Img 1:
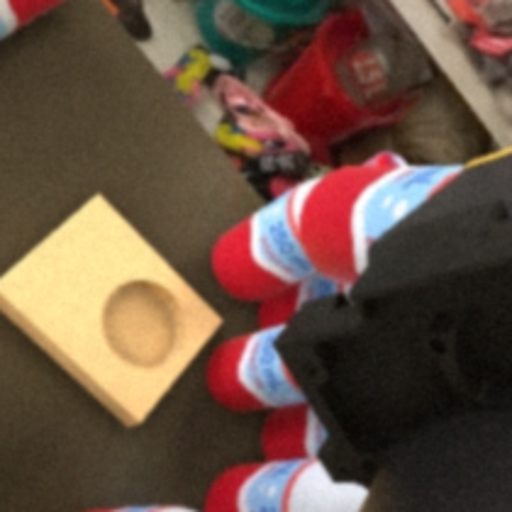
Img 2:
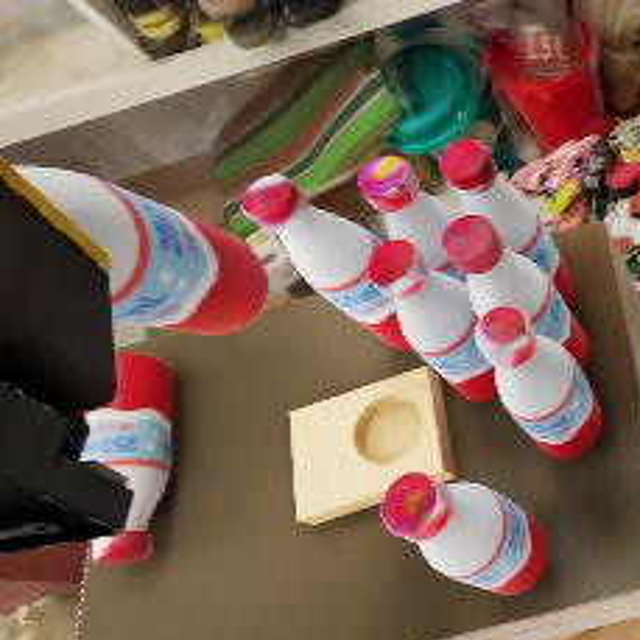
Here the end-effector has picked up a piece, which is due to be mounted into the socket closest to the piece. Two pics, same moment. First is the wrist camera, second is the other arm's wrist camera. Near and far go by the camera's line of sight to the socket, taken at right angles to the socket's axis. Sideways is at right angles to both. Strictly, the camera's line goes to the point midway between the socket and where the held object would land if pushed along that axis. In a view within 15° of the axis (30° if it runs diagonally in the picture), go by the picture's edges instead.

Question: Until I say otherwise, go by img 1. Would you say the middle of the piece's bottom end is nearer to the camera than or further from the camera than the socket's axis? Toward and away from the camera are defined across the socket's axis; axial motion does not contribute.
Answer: Further
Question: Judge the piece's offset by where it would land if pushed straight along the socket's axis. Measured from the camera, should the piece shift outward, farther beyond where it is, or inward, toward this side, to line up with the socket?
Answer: Inward
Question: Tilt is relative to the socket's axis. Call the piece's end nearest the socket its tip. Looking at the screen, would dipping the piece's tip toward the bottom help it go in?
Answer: Yes
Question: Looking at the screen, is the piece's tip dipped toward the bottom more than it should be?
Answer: No
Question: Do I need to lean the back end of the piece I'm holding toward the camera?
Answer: No.
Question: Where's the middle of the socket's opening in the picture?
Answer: (145, 323)
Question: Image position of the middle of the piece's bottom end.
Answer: (347, 223)
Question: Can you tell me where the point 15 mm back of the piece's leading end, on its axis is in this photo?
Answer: (366, 226)
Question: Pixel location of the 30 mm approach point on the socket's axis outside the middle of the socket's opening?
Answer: (170, 308)
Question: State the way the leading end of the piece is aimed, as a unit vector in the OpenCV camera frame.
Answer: [-0.45, -0.14, 0.88]
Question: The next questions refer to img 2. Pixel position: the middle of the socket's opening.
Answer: (387, 428)
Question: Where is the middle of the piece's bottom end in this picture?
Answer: (216, 283)
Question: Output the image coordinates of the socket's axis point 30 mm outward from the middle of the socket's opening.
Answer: (357, 413)
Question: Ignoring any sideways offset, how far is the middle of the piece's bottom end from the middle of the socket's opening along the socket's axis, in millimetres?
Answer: Can't tell exactly from this far: roughly 109 to 149 mm. A closer look would settle it.
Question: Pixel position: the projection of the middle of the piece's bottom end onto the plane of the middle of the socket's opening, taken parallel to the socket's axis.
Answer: (400, 395)
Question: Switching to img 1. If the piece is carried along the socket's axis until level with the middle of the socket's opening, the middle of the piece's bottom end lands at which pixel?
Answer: (183, 313)
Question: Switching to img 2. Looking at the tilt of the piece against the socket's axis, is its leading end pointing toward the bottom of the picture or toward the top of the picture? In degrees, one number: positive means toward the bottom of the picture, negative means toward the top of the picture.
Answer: -10.1
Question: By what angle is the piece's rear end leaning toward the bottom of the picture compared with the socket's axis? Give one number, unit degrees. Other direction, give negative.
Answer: 10.1
